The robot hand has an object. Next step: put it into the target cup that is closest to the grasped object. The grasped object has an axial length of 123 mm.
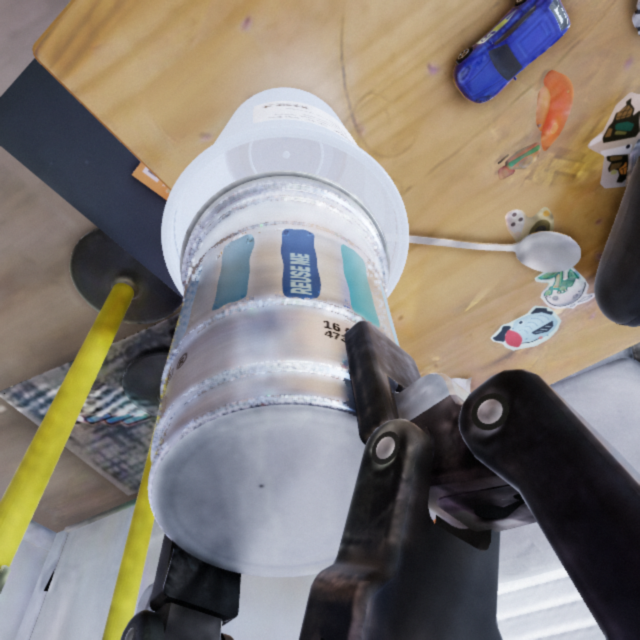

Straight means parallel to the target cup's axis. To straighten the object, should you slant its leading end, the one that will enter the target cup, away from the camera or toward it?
toward
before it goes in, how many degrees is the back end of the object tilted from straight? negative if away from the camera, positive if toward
+6.4°
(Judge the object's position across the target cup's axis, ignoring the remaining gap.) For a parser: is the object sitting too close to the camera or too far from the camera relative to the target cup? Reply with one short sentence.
It is too far from the camera.
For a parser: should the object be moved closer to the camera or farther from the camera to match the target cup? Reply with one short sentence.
It should be moved closer to the camera.
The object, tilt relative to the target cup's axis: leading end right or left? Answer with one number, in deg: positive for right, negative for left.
0.4
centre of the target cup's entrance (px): (287, 253)
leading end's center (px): (286, 274)
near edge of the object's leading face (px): (285, 169)
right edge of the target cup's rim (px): (402, 253)
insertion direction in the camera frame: [-0.06, -0.62, 0.78]
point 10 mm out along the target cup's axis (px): (287, 264)
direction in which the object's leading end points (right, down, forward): [-0.06, -0.53, 0.85]
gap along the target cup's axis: 11.8 mm
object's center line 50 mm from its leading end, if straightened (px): (287, 346)
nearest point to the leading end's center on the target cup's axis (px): (287, 266)
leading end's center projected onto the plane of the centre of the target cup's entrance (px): (286, 261)
